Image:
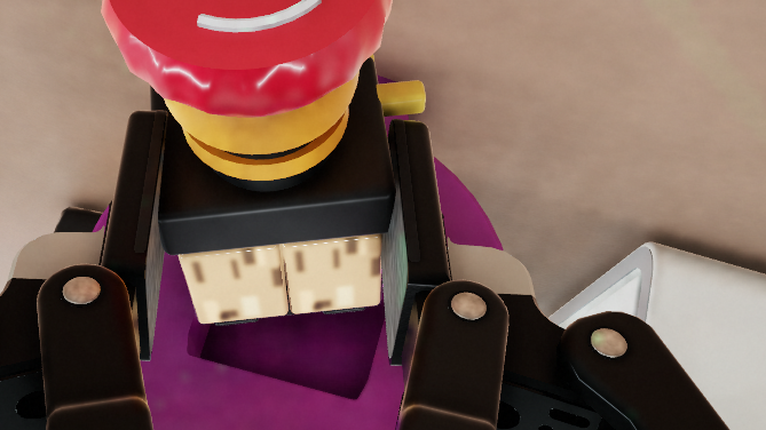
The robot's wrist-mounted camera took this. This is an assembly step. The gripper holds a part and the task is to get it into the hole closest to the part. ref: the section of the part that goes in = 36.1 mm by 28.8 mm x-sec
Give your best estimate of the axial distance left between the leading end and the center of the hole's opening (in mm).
4 mm

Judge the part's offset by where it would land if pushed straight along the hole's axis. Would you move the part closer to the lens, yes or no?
Yes

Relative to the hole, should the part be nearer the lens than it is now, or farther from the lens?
Nearer

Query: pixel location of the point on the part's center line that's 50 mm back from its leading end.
[265, 113]

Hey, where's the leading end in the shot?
[286, 269]

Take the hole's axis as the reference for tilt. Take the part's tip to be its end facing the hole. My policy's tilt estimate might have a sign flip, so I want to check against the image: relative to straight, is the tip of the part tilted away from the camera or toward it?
The tip is tilted toward the camera.

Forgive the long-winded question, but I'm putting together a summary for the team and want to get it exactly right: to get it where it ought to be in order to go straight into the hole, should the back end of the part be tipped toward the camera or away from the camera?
Toward

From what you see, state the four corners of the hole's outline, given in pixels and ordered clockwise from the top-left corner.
[227, 219], [399, 263], [361, 402], [181, 353]

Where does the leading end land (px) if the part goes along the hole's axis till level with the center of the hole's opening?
[287, 275]

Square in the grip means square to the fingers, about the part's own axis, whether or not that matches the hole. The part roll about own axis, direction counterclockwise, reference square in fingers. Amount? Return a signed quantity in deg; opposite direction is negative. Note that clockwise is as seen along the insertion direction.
6

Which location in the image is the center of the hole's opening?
[292, 307]

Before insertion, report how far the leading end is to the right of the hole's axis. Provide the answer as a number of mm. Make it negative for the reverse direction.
0

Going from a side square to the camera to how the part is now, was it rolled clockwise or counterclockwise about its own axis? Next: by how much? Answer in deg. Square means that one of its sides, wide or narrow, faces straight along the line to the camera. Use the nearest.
clockwise, 2 degrees

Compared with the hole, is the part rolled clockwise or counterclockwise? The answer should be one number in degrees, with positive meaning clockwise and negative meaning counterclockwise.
-22

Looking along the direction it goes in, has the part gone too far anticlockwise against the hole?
Yes

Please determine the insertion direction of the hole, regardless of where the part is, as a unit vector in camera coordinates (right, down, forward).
[0.00, 0.35, 0.93]

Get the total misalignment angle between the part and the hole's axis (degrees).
10 degrees
